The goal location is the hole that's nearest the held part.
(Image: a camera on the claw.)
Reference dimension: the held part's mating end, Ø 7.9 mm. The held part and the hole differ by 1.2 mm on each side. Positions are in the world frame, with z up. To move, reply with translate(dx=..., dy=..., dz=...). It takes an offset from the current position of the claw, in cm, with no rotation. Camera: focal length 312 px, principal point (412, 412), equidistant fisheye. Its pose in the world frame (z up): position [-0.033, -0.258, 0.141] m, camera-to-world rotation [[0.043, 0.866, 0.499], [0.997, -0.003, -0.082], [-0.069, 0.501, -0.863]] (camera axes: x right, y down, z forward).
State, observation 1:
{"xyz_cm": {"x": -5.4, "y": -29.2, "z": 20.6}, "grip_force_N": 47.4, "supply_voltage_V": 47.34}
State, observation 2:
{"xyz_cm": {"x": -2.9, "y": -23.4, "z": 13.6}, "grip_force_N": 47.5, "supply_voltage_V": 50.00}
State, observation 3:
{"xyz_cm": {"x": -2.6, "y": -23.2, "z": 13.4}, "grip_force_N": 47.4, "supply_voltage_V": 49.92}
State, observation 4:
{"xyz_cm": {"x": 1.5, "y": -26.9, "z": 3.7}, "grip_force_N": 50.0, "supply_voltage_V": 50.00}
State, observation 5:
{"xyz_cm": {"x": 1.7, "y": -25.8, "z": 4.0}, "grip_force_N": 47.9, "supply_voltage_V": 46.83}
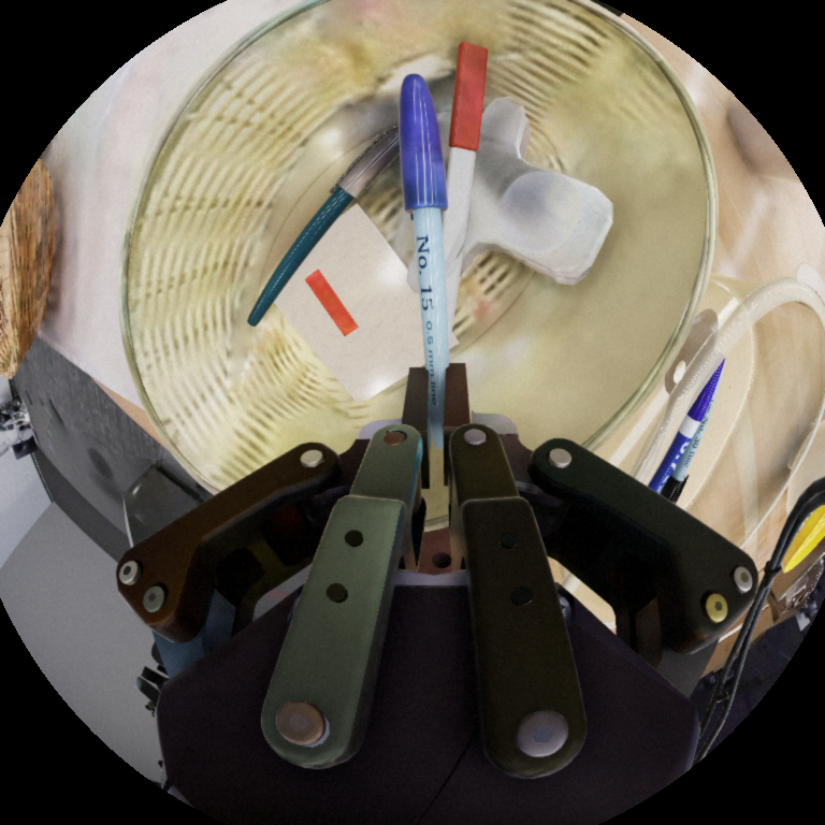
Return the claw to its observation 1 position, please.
translate(dx=-7.1, dy=-3.4, dz=16.6)
